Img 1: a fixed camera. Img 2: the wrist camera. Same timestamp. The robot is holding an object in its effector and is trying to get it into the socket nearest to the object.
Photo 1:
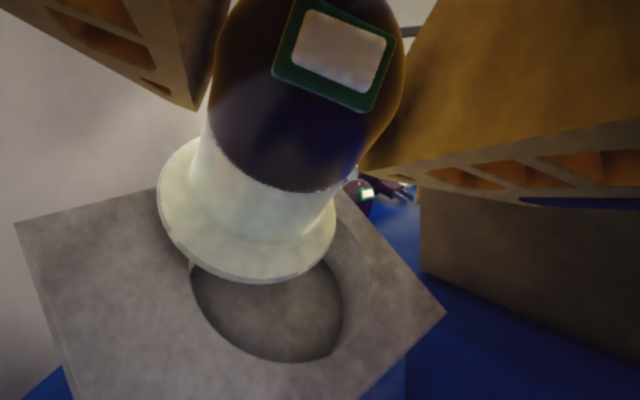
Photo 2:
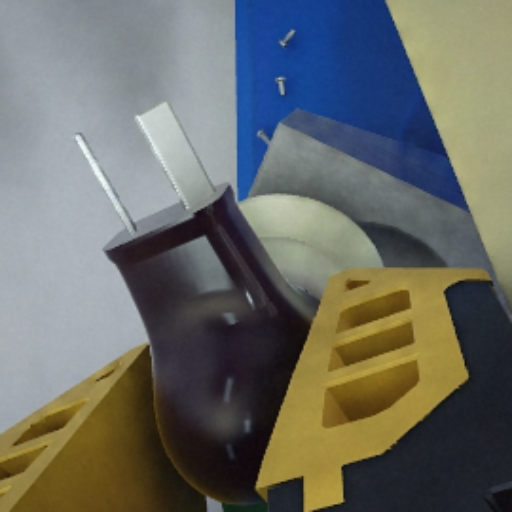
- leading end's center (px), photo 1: x=254, y=200
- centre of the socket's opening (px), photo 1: x=288, y=263
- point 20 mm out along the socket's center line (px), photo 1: x=312, y=220
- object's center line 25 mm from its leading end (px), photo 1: x=282, y=139
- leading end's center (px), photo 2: x=283, y=292
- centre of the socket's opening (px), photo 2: x=359, y=319
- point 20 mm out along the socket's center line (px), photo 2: x=351, y=361
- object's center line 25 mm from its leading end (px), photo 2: x=268, y=348
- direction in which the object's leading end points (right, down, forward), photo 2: [0.12, -0.38, 0.92]
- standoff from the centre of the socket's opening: 4.4 mm
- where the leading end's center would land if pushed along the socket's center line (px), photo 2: x=286, y=284
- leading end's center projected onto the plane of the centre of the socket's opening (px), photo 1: x=250, y=210
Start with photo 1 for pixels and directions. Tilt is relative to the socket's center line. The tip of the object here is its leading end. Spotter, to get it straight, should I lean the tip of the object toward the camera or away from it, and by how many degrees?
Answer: Toward the camera, 4°
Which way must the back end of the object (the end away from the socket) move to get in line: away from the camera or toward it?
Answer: Away from the camera
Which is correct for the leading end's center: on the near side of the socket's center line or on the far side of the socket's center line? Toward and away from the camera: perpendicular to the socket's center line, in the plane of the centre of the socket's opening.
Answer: far side
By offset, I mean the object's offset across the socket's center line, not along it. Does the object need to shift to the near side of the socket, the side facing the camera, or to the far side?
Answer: near
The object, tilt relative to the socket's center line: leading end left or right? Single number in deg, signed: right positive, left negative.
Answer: -4
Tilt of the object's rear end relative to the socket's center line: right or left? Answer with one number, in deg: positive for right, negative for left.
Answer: 4
